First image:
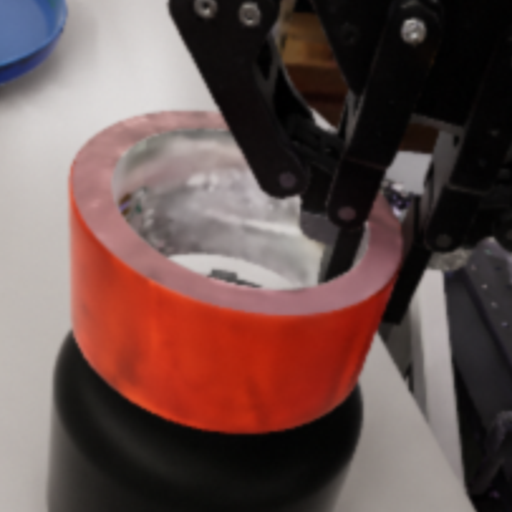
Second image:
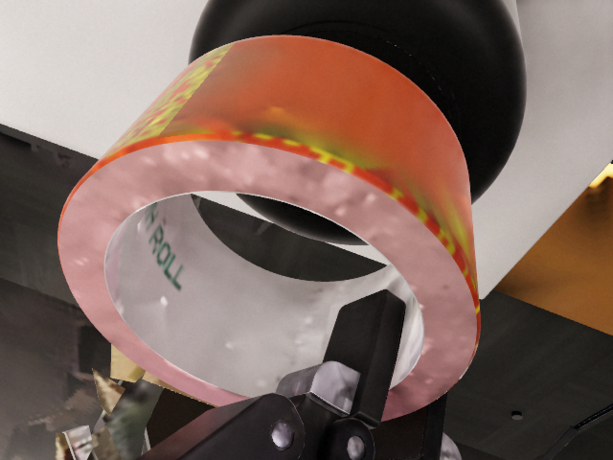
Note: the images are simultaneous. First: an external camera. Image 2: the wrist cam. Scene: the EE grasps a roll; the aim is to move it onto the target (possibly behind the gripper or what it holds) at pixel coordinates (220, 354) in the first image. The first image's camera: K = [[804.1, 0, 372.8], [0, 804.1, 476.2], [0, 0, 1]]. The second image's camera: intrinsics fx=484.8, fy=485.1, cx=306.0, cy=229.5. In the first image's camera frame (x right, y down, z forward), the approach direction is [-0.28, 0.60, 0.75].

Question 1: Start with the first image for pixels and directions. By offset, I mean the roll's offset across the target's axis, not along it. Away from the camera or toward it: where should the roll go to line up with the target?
Away from it
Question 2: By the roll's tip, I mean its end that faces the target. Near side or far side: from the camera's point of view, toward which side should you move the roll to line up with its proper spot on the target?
Far side
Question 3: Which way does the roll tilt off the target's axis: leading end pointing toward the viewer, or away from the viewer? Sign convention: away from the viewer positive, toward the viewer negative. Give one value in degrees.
-1
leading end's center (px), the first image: (223,325)
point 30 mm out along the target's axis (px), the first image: (232,292)
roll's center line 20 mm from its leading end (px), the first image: (232,279)
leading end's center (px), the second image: (301,196)
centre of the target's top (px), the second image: (336,140)
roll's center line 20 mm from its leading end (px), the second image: (287,239)
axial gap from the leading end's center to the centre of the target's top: 23.2 mm
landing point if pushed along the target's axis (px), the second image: (315,155)
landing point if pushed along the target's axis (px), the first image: (215,372)
